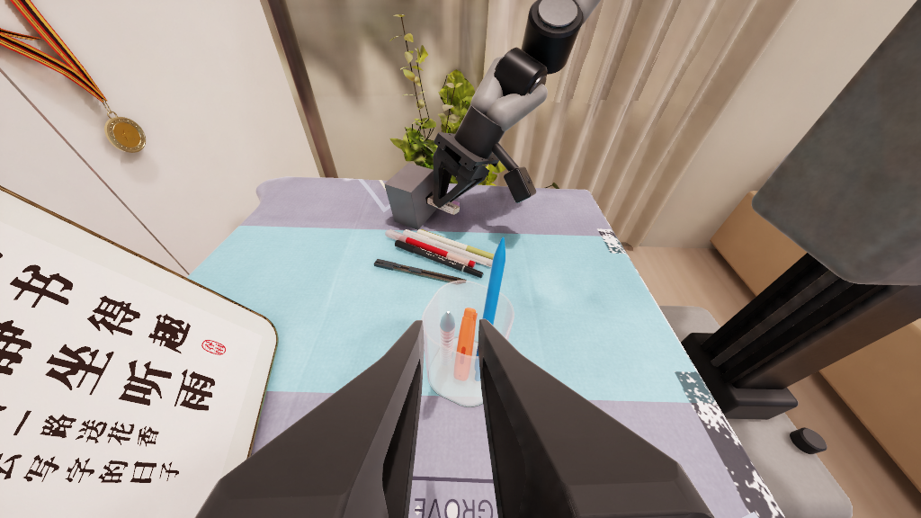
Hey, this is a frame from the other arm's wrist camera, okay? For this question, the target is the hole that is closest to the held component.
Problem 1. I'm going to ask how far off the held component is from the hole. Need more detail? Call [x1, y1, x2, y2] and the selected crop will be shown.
[400, 150, 500, 250]
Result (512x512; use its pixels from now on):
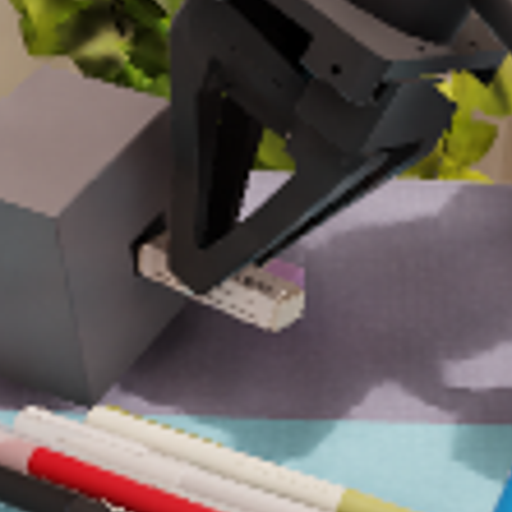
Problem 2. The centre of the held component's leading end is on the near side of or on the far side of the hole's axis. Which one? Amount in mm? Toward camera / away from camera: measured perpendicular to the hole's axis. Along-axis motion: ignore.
Can't tell exactly from this view: somewhere between 11.0 mm to the near side and 2.0 mm to the far side. A closer look or another angle would help.
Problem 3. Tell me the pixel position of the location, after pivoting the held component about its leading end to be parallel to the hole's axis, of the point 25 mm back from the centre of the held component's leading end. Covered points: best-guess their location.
x=221, y=272
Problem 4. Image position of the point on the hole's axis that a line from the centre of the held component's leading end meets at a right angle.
x=153, y=245
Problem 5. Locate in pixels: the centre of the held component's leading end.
x=152, y=250
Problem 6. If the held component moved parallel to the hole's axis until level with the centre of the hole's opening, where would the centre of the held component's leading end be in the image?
x=148, y=248
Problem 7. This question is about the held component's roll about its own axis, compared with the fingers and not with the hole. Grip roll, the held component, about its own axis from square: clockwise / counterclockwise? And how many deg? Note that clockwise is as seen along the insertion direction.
Can't tell exactly from this view: probably between 24 degrees clockwise and 17 degrees counterclockwise. I'd look again from closer, or from another side.
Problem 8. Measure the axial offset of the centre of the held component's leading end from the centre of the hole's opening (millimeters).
1.5
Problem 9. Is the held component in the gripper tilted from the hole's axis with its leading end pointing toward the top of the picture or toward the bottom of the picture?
Up
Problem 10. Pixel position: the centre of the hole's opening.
x=149, y=244
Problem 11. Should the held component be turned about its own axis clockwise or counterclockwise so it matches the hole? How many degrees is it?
Can't tell exactly from this view: probably between 4 degrees clockwise and 37 degrees counterclockwise. I'd look again from closer, or from another side.
